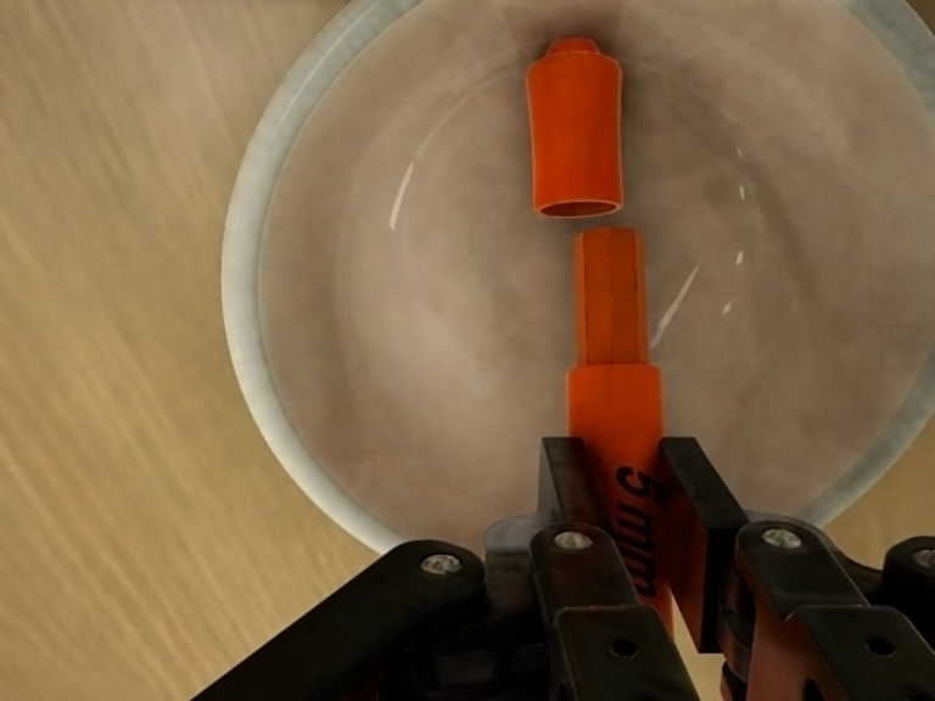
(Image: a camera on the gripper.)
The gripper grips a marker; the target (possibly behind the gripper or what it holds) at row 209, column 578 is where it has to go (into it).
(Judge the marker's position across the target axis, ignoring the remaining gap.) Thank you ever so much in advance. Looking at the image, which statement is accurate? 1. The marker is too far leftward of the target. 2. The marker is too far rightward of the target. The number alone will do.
2
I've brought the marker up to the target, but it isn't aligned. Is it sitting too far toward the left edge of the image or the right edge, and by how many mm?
The right edge, 6 mm
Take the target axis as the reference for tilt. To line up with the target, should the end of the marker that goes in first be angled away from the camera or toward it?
toward
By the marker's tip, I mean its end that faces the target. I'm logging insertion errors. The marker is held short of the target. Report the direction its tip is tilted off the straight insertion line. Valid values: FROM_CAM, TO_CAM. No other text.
FROM_CAM
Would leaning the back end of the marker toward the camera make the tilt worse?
Yes
